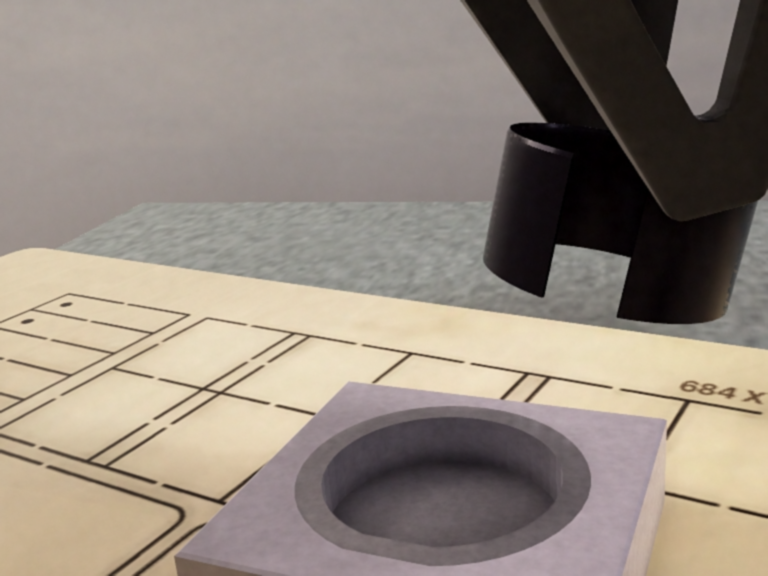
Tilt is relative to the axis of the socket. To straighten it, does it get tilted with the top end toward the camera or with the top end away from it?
Top toward
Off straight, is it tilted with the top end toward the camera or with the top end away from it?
Top away
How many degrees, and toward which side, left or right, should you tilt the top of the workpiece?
12.7 degrees, left
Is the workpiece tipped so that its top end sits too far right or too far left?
right
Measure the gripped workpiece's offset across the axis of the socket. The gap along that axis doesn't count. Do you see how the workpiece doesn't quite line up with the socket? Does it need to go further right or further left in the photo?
It needs to go further left.
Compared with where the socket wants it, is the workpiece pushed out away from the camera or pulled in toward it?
Pushed out
